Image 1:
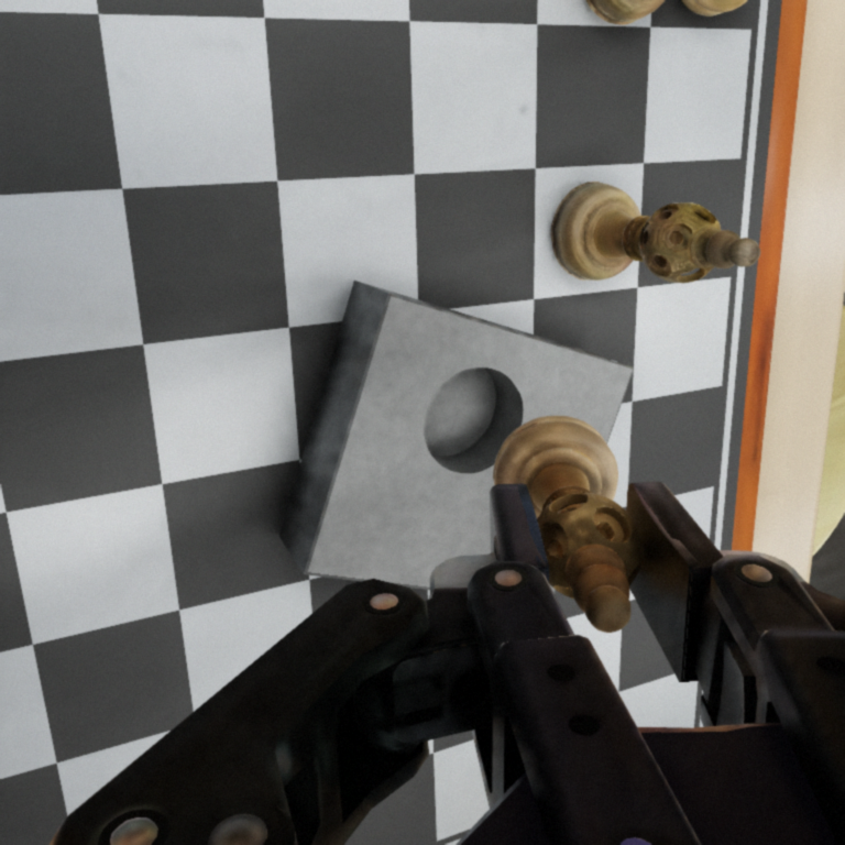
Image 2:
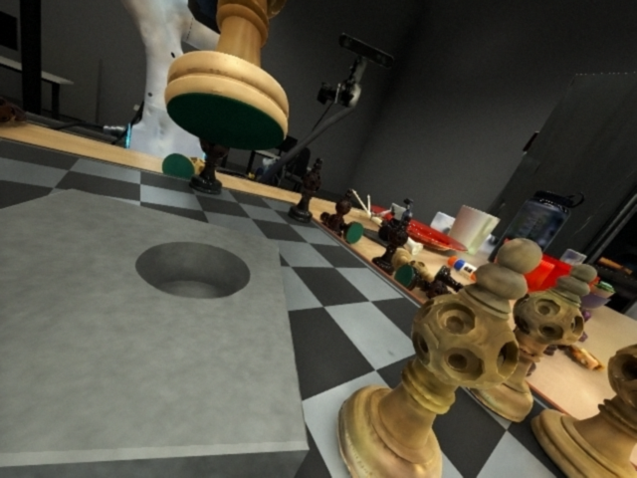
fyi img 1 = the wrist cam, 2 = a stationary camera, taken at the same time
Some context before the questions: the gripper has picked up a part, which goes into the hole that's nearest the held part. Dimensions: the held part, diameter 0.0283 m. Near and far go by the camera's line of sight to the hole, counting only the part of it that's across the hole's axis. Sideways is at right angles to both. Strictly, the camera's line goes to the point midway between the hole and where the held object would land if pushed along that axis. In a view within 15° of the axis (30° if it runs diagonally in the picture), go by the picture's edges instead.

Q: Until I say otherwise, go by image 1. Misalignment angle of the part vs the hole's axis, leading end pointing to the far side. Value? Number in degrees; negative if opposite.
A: 20.2
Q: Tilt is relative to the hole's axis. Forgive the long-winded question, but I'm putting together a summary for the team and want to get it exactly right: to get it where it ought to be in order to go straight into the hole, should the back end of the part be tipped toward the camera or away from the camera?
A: Away
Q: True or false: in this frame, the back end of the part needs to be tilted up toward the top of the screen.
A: True
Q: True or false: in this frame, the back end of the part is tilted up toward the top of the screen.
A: False
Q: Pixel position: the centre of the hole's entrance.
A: (474, 420)
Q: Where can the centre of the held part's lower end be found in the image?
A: (551, 469)
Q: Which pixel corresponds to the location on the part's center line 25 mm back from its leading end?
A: (567, 512)
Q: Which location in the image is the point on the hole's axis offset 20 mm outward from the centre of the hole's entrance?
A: (509, 441)
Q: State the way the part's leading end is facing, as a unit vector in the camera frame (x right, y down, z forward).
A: [0.02, -0.32, 0.95]
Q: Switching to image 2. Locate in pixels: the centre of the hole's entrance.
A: (199, 265)
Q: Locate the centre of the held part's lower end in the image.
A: (229, 129)
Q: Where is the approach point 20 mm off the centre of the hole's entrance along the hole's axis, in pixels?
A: (214, 205)
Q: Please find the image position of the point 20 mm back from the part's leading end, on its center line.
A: (238, 51)
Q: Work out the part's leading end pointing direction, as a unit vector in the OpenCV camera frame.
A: [-0.10, 0.99, -0.02]
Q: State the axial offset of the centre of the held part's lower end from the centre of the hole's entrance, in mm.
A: 40.7
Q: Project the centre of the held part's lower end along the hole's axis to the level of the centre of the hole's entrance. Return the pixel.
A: (198, 265)
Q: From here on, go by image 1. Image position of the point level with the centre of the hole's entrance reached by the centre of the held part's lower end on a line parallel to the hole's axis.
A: (474, 422)
